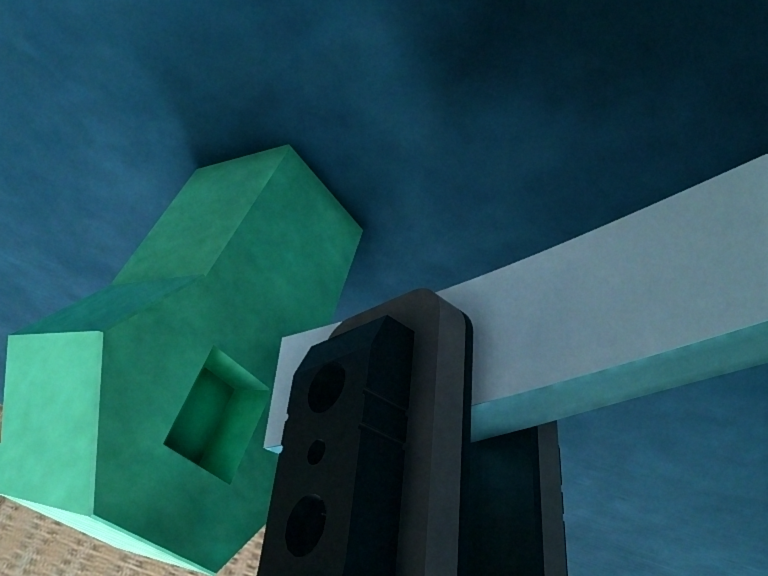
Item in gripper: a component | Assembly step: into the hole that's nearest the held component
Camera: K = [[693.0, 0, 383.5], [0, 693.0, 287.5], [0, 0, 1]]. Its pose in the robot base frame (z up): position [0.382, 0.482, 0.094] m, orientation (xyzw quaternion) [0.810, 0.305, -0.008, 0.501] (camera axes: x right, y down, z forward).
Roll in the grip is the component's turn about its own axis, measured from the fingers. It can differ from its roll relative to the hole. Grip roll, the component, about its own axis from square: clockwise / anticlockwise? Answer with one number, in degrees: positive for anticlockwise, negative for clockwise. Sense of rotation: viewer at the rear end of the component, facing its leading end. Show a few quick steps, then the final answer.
Across its leading end, its midline runs from (304, 463) to (318, 356)
Square in the fingers, that would run from (304, 463) to (318, 356)
So it's rolled about 0°
Answer: 0

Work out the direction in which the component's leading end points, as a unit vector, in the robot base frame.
[-0.25, -0.95, 0.21]

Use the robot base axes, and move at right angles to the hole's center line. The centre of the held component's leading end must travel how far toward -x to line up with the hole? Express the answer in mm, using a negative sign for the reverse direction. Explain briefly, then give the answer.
Move toward the bottom of the picture ≈ 2.3 mm, along [0.39, -0.18, 0.90]
Move away from the viewer ≈ 2.3 mm, along [0.82, -0.39, -0.43]
x: 2.3 × 0.39 + 2.3 × 0.82 = 2.8 mm
Answer: -2.8

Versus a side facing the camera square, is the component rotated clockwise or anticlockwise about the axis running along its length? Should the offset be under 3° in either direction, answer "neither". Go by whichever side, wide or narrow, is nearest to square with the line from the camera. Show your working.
Across its leading end, its midline runs from (304, 463) to (318, 356)
Square to the camera, that would run from (330, 463) to (293, 353)
So it's rolled about 34° clockwise
Answer: clockwise

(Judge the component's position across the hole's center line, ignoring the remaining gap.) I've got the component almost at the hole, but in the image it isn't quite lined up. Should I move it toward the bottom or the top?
bottom

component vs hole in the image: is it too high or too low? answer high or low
high

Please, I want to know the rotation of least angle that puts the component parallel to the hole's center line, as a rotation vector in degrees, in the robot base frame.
[11, -5, -11]

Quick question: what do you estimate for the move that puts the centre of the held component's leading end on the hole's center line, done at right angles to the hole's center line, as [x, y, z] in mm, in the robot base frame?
[2.8, -1.3, 1.1]

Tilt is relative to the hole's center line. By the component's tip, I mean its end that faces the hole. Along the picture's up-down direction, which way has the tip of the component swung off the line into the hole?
Downward

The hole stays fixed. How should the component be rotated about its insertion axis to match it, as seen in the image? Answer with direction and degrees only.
clockwise 7 degrees

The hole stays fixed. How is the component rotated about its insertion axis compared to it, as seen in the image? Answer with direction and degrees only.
counterclockwise 7 degrees

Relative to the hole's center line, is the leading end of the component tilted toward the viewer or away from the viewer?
away

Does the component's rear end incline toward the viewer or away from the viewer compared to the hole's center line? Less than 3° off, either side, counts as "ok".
toward

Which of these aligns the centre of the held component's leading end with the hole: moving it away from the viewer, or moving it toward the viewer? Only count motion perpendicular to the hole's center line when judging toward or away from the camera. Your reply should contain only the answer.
away

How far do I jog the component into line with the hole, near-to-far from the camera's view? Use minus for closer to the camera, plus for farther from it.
+2.3 mm
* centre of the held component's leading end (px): (311, 407)
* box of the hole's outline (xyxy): [162, 344, 272, 485]
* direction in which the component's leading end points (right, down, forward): [-0.73, 0.34, 0.60]
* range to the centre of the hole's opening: 13.7 cm
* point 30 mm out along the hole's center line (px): (341, 423)
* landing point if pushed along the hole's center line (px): (213, 402)
